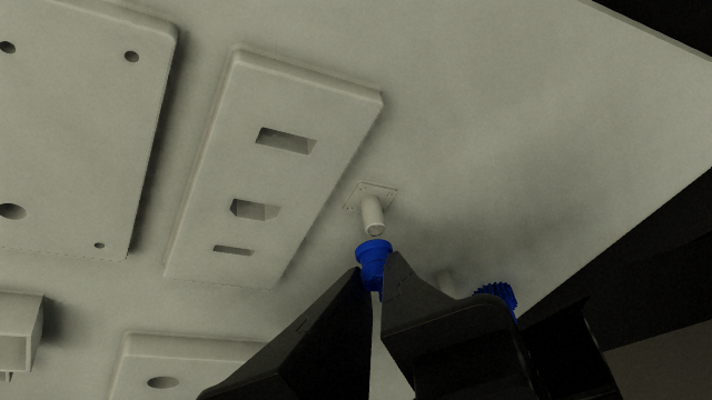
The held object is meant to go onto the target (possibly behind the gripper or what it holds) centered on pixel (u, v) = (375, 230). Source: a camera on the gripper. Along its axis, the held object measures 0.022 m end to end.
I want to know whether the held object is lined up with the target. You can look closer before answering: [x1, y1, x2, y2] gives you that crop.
[300, 180, 420, 300]
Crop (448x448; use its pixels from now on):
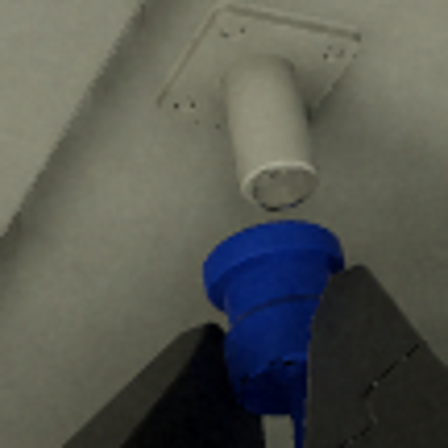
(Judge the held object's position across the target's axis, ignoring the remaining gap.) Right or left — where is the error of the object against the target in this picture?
Left
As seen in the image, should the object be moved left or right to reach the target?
Right
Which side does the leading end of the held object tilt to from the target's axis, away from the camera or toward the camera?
Toward
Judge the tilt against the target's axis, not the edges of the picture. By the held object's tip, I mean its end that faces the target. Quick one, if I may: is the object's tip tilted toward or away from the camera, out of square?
Toward
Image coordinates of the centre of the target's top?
(280, 188)
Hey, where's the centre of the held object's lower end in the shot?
(270, 256)
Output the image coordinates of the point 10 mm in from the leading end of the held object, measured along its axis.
(290, 342)
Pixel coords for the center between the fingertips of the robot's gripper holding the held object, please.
(301, 319)
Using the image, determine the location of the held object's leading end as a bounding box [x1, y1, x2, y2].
[200, 217, 339, 292]
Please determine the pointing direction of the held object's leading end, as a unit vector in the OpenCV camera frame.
[-0.18, -0.80, 0.57]
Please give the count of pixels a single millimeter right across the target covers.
9.5
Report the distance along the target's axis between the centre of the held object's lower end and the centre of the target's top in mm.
8.1 mm
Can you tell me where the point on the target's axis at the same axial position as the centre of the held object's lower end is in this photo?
(293, 250)
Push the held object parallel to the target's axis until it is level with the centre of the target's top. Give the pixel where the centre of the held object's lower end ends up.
(258, 194)
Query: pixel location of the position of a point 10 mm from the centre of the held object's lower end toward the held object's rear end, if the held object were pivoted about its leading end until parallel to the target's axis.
(286, 338)
